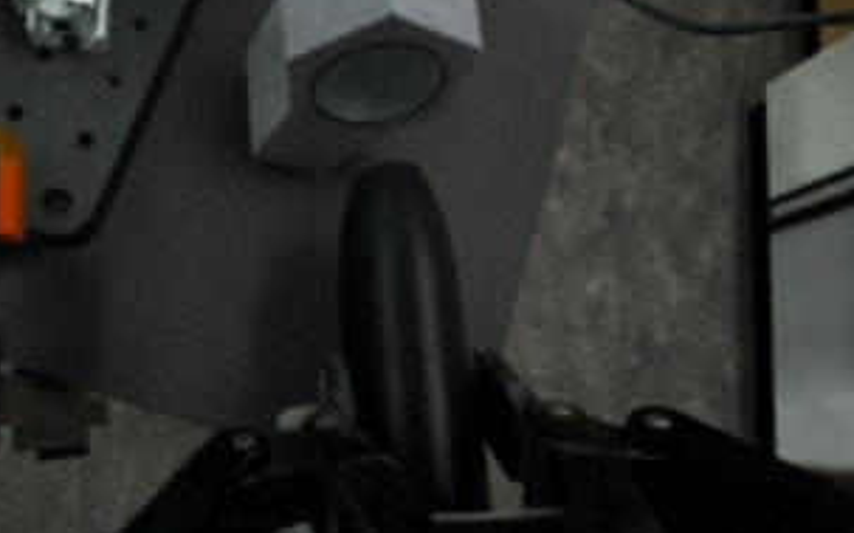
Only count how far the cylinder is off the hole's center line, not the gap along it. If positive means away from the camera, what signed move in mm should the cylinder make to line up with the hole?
-15.2 mm
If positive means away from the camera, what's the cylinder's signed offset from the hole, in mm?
+15.2 mm
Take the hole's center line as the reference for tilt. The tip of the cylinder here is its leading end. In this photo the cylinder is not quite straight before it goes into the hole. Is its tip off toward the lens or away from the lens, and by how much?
Away from the lens, 6°
